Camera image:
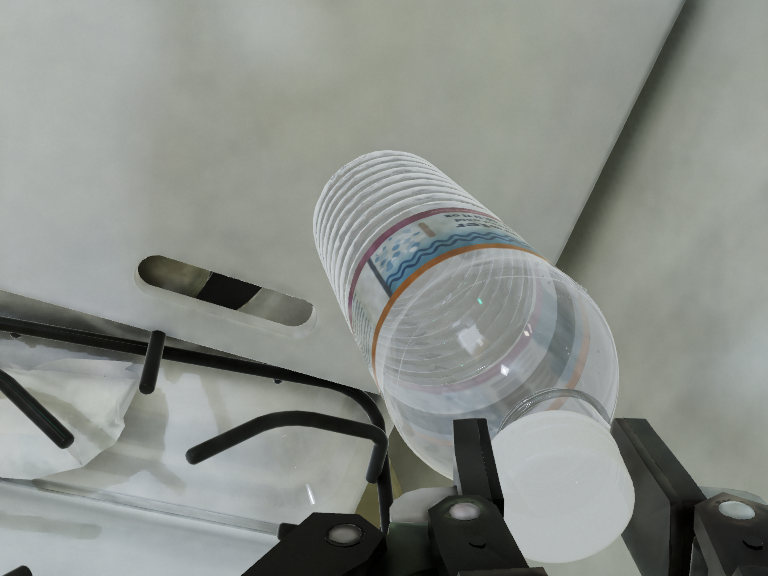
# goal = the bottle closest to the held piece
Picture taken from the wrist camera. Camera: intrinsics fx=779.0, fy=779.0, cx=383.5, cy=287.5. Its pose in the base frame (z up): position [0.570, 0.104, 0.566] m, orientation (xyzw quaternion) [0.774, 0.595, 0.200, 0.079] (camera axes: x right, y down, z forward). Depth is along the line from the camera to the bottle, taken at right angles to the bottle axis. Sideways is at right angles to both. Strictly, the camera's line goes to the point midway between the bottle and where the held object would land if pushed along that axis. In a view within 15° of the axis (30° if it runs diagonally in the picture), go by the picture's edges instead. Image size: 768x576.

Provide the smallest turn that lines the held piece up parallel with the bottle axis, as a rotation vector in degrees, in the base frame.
[-12, 0, 0]

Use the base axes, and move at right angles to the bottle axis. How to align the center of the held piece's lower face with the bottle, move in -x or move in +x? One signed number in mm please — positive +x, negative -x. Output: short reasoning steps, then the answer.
Move right ≈ 4.1 mm, along [-0.38, 0.93, 0.00]
Move away from the camera ≈ 9.5 mm, along [0.93, 0.38, 0.00]
x: 4.1 × -0.38 + 9.5 × 0.93 = 7.3 mm
Answer: +7.3

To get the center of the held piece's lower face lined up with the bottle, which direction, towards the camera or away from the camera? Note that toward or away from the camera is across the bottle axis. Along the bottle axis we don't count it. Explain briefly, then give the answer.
Leading end at (549, 469), bottle at (555, 446)
Gap along the axis ≈ 15.5 mm
Pushed straight on, it lands at (521, 429)
Its miss has a component of 33.6 px towards the camera
Scale that way ≈ 3.54 px/mm
Offset = 33.6 / 3.54 = 9.5 mm
Answer: Away

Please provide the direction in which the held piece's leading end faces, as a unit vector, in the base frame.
[0.00, 0.20, -0.98]

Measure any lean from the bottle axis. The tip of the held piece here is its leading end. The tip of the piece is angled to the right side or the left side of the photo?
It is angled to the right side.

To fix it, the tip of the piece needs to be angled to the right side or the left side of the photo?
It needs to be angled to the left side.
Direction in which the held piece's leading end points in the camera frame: [-0.02, -0.41, 0.91]
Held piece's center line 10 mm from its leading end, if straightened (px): (570, 499)
